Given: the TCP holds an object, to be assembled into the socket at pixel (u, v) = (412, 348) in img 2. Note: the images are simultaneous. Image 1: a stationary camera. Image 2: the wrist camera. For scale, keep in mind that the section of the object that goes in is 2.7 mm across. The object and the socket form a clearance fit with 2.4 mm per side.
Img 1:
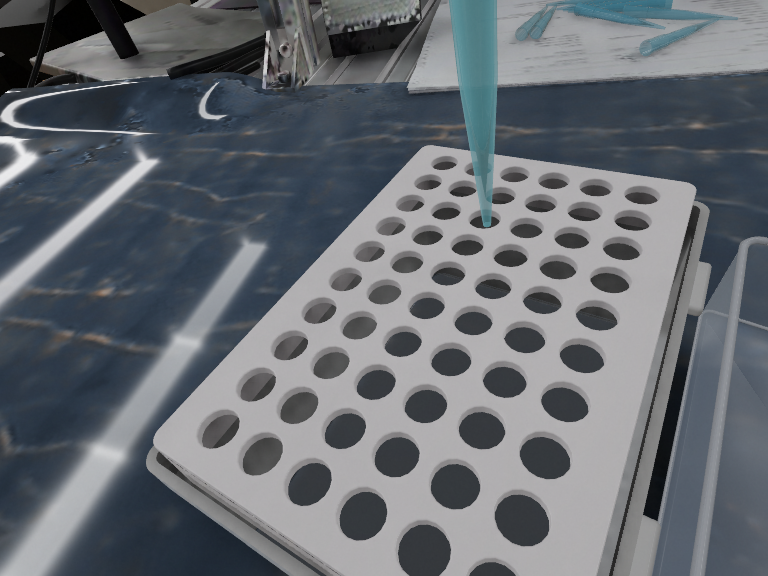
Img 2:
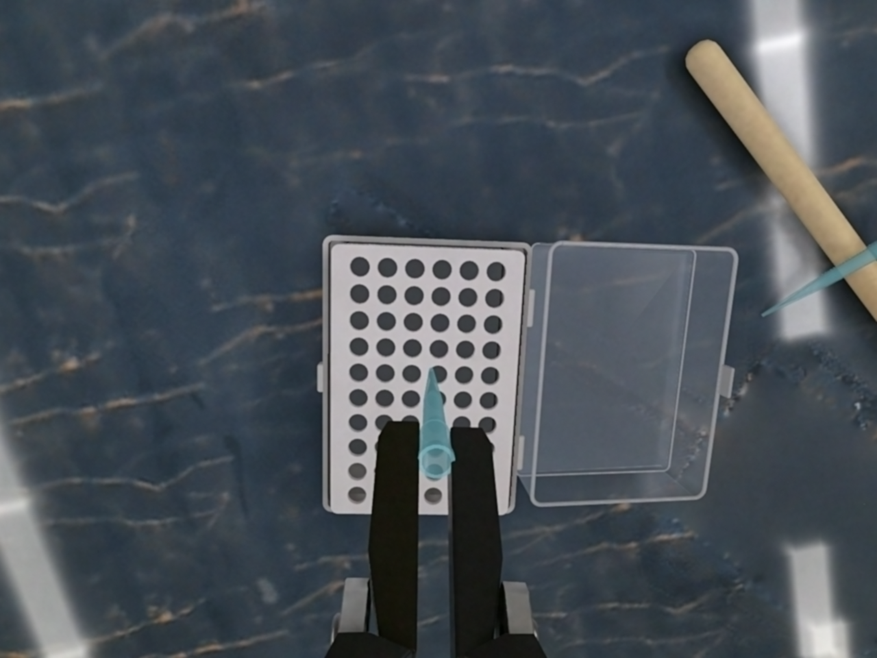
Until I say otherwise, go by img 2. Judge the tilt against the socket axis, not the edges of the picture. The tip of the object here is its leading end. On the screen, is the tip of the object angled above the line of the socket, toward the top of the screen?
Yes

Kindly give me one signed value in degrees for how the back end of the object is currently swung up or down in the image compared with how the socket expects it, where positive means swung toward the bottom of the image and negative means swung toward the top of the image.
+5°

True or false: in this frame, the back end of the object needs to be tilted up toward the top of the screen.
True

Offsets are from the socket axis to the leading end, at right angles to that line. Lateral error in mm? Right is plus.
7 mm

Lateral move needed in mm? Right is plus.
-7 mm

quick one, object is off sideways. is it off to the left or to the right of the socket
to the right

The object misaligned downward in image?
Yes

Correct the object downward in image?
No

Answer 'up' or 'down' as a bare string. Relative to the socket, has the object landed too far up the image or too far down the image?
down
